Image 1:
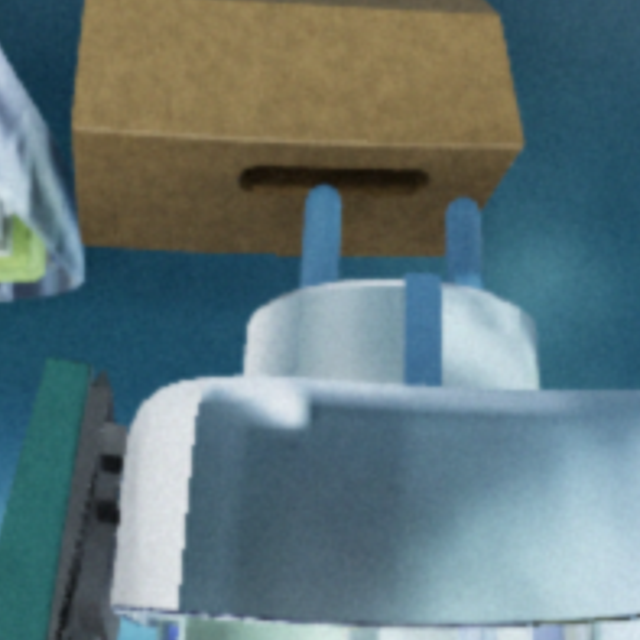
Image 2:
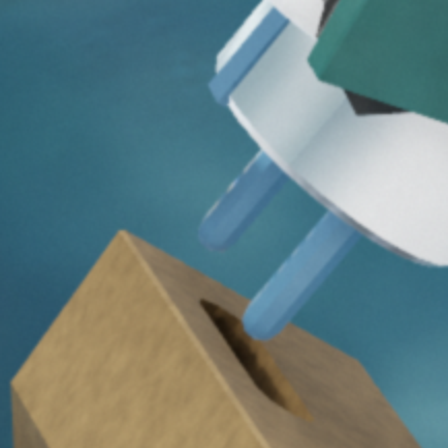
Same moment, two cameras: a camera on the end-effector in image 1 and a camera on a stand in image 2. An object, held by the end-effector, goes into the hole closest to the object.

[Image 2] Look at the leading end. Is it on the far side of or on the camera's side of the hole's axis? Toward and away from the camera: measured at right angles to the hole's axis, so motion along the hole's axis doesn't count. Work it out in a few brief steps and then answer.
Image 2: leading end at [228, 289], hole at [255, 359]
Image 1: leading end at [394, 194], hole at [335, 182]
Let g be the gap along the axis, d the offset away from image 2's camera, and s the offset to the right in image 2
s ≈ -7.2 mm
In image 2 it looks 4.6 mm out along the axis: 0.98 g + 0.21 d = 4.6
In image 1 it looks 7.8 mm across the axis (right is positive): 0.74 d - 0.67 s = 7.8
Solving: g = 3.8 mm, d = 4.0 mm
=> far side
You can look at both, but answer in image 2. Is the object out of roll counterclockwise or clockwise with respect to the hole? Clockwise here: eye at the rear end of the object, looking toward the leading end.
counterclockwise
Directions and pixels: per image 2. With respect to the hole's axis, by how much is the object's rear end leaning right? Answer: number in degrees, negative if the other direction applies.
4
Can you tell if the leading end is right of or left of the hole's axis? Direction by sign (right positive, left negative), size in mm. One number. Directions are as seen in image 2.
-7.2
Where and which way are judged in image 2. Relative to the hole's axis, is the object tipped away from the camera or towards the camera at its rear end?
towards
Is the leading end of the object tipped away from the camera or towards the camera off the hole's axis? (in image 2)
away
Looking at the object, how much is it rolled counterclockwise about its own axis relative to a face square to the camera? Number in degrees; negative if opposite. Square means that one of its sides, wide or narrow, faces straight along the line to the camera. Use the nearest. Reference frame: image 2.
33
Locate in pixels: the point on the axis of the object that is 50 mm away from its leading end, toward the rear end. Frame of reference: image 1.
[387, 566]
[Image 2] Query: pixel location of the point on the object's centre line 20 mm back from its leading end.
[338, 159]
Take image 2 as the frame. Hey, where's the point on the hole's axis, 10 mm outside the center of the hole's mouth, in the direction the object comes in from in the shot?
[306, 289]
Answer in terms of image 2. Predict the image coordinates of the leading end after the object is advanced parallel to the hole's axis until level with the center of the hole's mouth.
[208, 316]
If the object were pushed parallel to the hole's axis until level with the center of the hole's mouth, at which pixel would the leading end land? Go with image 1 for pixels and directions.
[391, 169]
